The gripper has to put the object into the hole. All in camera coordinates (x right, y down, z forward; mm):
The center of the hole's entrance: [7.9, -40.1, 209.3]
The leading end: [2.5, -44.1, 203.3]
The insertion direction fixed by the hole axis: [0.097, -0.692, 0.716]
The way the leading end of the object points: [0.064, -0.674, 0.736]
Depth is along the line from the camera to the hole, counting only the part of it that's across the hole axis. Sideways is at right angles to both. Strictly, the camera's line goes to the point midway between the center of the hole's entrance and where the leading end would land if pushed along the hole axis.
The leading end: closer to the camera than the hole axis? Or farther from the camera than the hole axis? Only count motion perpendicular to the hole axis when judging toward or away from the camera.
Closer

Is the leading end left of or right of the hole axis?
Left

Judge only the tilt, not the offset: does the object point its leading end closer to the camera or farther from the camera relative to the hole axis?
Farther

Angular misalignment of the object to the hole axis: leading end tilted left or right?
Left
